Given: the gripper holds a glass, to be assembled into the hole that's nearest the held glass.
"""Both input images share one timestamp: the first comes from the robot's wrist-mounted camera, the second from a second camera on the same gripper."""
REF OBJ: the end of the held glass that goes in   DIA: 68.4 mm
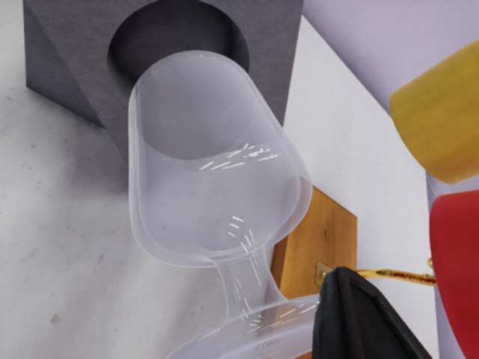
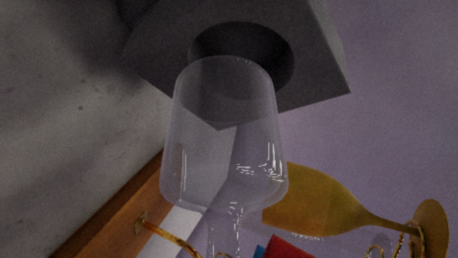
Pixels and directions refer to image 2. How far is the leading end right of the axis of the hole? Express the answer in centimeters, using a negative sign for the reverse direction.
-0.86

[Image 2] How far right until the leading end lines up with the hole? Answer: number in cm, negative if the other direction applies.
0.86

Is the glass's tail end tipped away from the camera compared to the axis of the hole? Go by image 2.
no

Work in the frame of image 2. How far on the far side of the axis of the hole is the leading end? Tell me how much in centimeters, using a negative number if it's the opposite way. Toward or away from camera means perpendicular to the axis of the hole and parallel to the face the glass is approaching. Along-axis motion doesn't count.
0.97

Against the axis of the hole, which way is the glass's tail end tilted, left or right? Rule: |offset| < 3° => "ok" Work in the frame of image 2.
right

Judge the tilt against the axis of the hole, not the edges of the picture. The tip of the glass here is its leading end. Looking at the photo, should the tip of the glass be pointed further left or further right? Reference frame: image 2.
It should be pointed further right.
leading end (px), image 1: [196, 115]
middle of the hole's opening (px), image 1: [183, 75]
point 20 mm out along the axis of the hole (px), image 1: [190, 99]
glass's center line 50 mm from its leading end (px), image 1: [217, 181]
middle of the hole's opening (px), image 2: [240, 68]
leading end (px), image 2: [224, 95]
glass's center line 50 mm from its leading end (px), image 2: [224, 158]
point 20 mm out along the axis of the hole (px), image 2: [237, 90]
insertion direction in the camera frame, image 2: [0.11, -0.87, 0.49]
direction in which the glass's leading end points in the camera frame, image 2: [-0.01, -0.82, 0.57]
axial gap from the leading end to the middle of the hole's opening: 1.78 cm
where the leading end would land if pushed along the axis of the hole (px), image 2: [227, 75]
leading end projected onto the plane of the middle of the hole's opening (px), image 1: [190, 94]
